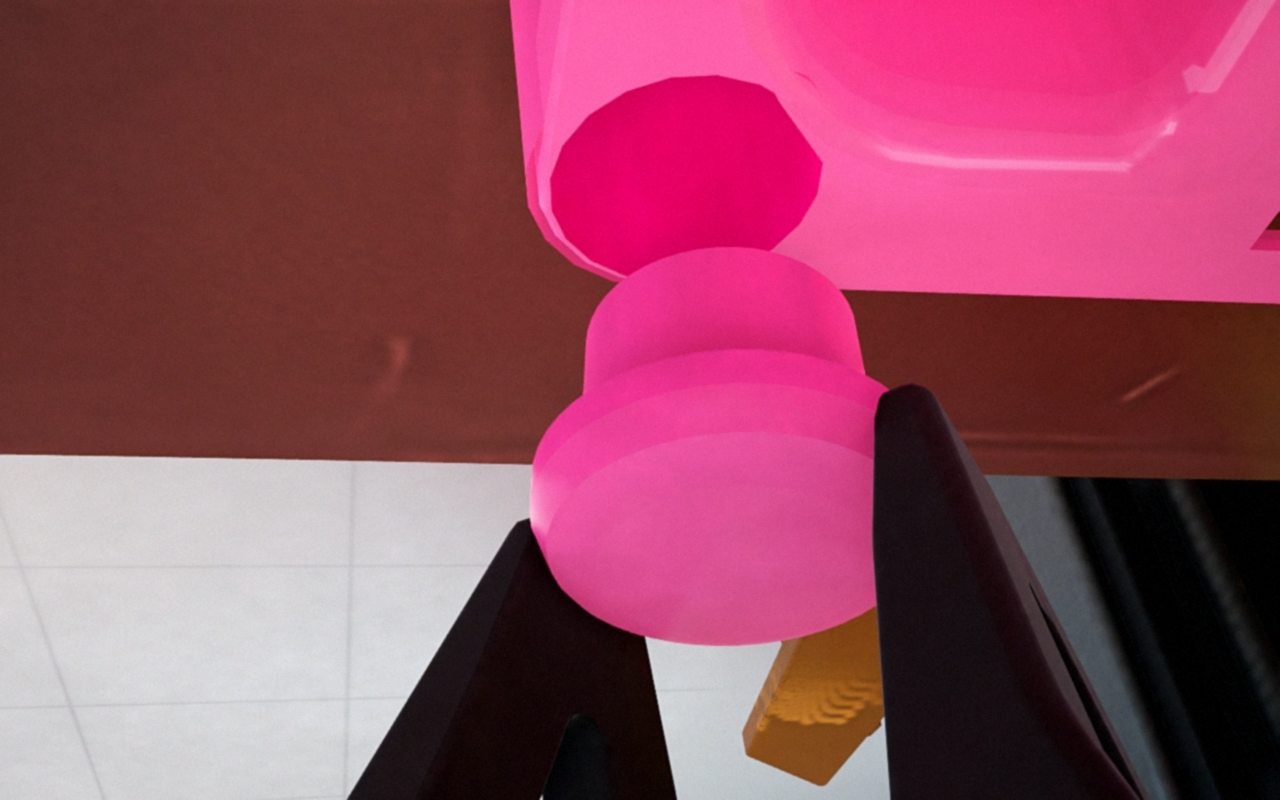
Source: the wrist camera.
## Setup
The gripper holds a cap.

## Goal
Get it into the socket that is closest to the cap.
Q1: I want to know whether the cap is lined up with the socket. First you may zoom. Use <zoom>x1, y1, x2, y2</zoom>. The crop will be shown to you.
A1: <zoom>340, 0, 1100, 760</zoom>
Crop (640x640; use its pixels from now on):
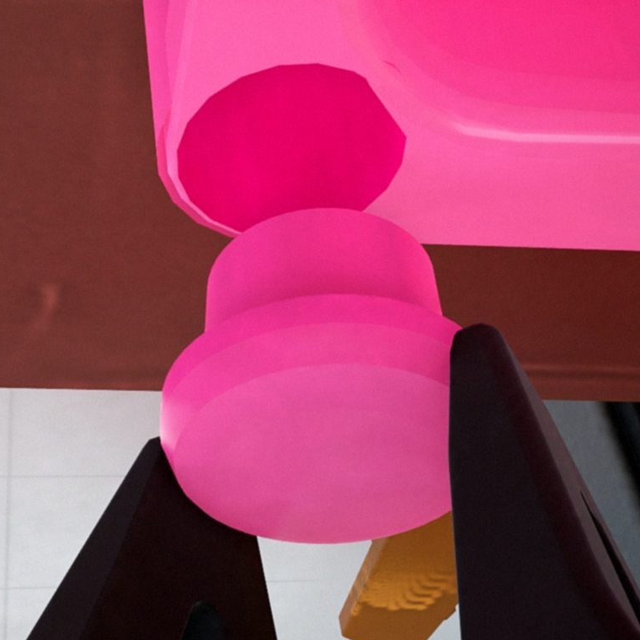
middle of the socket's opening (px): [291, 156]
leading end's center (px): [320, 291]
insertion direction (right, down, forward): [-0.12, -0.79, 0.61]
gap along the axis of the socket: 15.8 mm
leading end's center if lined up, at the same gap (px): [315, 271]
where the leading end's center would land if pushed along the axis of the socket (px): [297, 178]
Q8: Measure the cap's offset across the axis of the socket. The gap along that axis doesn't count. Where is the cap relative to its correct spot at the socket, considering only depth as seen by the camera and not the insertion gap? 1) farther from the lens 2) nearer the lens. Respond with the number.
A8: 1
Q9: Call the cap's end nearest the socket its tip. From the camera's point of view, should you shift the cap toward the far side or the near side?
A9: The near side
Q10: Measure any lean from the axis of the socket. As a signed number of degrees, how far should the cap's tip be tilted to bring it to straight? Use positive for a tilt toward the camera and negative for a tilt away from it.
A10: +4°
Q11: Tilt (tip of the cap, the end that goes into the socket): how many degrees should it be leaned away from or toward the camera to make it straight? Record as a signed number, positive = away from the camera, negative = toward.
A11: -4°
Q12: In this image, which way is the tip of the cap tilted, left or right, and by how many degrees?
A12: Right, 5 degrees
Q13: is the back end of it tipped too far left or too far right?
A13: left
